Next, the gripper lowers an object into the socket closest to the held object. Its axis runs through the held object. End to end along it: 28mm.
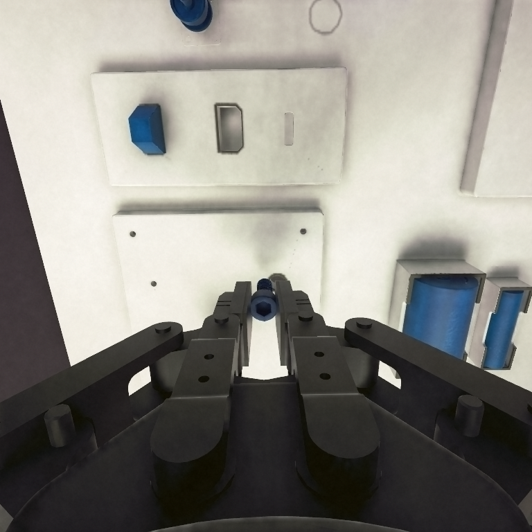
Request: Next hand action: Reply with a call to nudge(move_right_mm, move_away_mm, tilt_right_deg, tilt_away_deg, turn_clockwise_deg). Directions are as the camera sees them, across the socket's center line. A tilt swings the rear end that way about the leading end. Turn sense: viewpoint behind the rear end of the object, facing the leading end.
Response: nudge(7.1, 3.8, 0, 3, 0)
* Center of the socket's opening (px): (277, 282)
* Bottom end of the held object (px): (264, 285)
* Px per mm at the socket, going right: 1.8
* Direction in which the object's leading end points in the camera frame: [0.01, -0.32, 0.95]
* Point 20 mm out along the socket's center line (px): (278, 299)
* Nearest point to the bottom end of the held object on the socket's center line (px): (278, 291)
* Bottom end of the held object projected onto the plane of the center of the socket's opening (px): (264, 276)
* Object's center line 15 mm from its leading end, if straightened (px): (263, 297)
